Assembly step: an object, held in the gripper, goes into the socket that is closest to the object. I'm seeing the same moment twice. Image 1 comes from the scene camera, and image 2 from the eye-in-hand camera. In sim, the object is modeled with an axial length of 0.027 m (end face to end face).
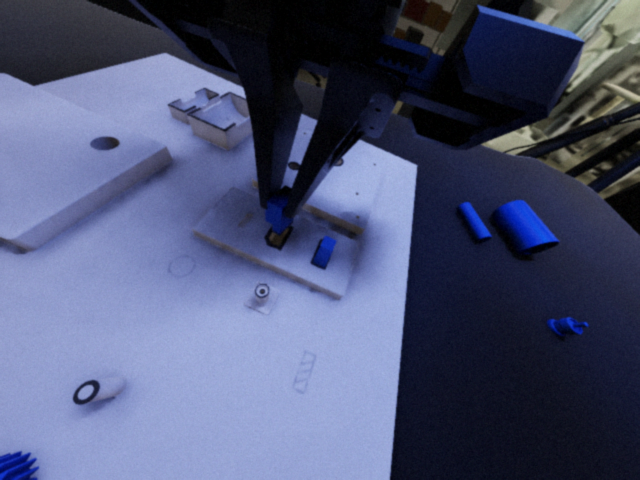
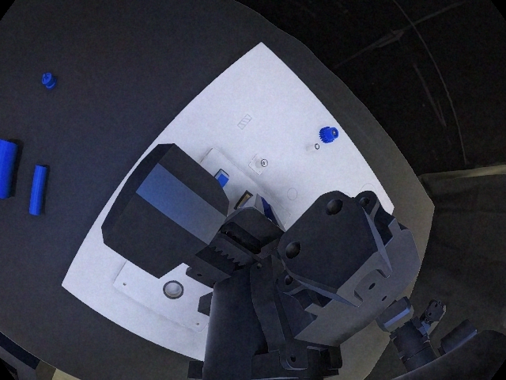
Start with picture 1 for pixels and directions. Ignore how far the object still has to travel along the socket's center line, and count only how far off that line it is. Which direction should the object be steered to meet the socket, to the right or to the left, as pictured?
It should be steered to the left.

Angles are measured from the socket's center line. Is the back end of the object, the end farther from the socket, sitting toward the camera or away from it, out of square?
Away from it

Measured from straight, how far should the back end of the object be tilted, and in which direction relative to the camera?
10°, toward the camera

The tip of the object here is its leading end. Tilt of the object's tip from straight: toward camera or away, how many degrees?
Toward, 10°
